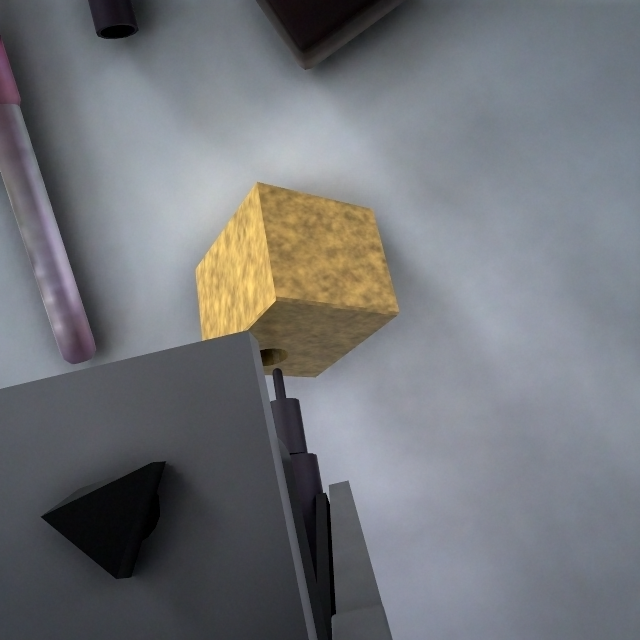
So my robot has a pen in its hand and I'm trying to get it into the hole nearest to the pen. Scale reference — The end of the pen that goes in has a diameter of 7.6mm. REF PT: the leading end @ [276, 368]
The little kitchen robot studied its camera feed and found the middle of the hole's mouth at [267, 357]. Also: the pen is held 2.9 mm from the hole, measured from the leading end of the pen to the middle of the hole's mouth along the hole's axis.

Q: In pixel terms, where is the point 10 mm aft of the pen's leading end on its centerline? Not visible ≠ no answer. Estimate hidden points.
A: [283, 411]

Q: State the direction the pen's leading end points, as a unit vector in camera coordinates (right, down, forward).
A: [-0.17, -0.90, 0.40]

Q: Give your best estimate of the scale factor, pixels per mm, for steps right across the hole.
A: 4.5

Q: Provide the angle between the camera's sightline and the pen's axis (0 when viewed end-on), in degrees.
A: 70.5

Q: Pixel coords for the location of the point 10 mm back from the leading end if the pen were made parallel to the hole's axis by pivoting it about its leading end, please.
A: [283, 410]

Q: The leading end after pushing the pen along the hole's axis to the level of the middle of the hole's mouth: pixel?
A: [274, 356]

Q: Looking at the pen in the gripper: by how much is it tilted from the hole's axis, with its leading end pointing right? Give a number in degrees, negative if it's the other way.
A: 0.0

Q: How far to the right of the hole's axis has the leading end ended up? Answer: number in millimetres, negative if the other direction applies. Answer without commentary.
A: 2
